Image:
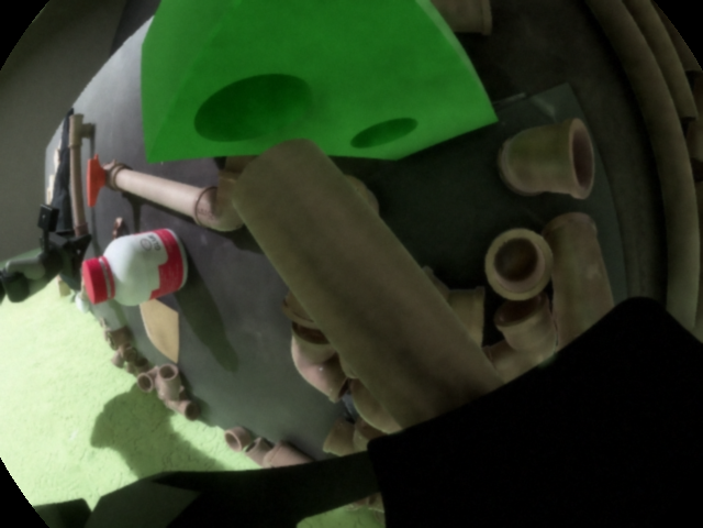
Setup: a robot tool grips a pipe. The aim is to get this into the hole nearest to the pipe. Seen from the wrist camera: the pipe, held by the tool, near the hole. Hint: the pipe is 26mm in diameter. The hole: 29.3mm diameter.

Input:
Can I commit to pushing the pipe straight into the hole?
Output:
No. Tilt the pipe's rear end 17° left and 16° farther from the camera, pivoting on its leading end. Shift the pipe 8.0 mm closer to the camera. Then push it straight in.
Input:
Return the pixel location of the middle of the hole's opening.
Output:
[254, 112]
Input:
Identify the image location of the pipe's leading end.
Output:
[277, 177]
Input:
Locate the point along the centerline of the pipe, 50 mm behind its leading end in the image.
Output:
[403, 341]
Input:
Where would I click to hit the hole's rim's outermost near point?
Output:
[245, 78]
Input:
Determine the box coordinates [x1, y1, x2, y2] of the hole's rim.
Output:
[194, 73, 313, 141]
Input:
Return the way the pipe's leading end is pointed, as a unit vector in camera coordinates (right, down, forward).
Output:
[-0.61, -0.78, 0.11]
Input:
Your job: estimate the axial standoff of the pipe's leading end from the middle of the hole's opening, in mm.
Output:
15.7 mm
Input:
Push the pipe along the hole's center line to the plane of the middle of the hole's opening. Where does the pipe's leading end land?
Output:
[262, 125]
